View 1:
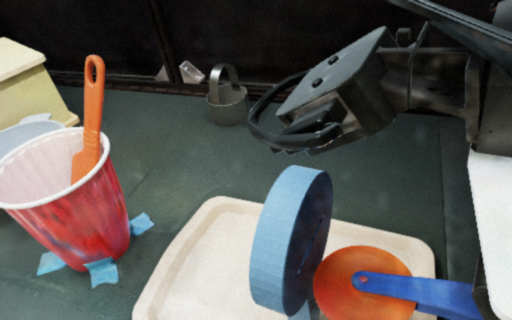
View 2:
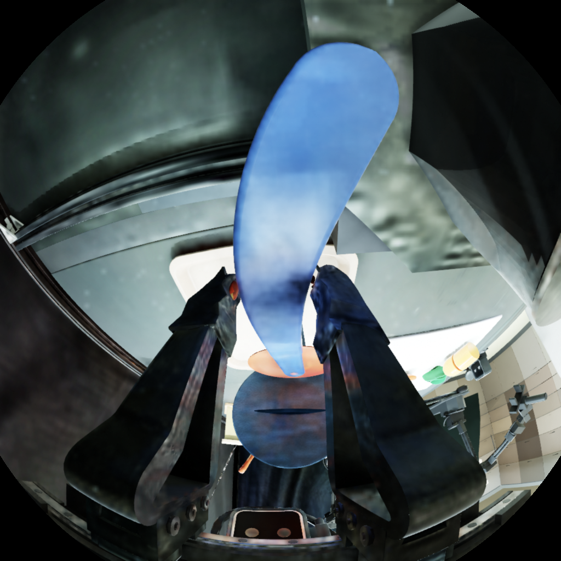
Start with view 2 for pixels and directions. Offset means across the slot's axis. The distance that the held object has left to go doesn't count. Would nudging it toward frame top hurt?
Yes
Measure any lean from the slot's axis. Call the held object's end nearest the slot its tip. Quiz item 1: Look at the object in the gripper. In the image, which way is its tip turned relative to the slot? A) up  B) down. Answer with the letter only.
A
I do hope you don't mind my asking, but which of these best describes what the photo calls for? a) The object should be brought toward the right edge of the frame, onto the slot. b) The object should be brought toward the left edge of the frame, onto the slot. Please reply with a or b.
b
